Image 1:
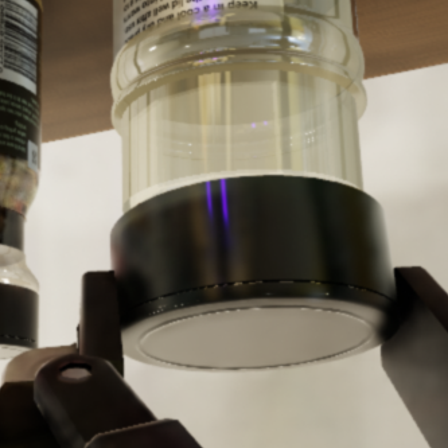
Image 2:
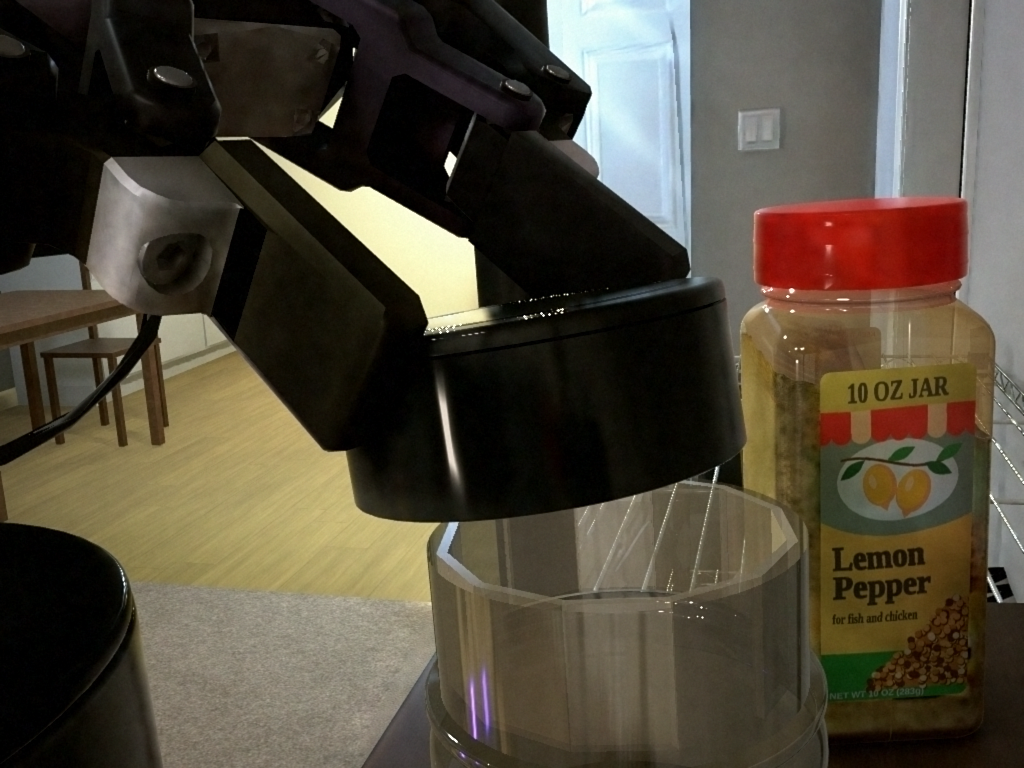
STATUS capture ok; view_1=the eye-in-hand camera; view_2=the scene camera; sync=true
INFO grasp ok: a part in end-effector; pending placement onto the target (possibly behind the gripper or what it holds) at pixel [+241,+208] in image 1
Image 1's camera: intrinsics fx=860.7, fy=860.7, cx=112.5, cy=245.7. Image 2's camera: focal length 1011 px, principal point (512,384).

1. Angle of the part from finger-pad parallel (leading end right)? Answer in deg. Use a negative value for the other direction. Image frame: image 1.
0
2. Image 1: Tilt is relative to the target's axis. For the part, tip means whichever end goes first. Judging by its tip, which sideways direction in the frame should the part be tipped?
Right
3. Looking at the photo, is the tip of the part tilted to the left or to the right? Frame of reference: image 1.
To the left.
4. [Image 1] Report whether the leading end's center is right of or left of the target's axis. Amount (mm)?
0.5 mm right
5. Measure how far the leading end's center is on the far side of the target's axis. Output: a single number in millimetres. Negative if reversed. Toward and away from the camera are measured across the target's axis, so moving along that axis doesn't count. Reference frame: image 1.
-9.7
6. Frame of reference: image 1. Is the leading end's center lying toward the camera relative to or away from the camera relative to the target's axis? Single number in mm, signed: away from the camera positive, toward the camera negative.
-9.7
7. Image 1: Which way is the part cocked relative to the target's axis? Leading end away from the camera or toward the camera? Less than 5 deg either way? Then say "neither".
away
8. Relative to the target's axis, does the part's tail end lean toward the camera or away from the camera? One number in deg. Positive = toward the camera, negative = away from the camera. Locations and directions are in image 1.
+7
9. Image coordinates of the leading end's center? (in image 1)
(245,234)
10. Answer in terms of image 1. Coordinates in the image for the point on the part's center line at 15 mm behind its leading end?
(250,305)
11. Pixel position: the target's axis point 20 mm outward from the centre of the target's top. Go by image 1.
(245,301)
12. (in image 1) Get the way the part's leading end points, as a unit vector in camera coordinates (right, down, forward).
[-0.02, -0.93, 0.37]
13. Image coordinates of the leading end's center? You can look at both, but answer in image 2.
(549,465)
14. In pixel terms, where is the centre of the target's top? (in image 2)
(613,530)
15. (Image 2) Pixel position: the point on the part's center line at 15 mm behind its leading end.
(531,359)
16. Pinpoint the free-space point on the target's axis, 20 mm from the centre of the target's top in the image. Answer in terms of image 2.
(605,386)
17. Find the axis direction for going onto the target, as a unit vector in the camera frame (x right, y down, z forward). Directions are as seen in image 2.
[0.07, 0.98, 0.21]
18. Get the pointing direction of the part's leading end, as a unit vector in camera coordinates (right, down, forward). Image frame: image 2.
[0.17, 0.98, 0.12]
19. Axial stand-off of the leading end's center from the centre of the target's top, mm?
8.1 mm
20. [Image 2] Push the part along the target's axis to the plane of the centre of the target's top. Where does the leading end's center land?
(552,520)
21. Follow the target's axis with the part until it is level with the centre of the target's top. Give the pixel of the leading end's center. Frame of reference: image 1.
(243,195)
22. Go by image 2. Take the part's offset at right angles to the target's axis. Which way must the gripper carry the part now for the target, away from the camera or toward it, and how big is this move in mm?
Toward the camera, 5.1 mm.
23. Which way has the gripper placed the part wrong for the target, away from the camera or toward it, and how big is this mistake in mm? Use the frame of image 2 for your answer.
Away from the camera, 5.1 mm.
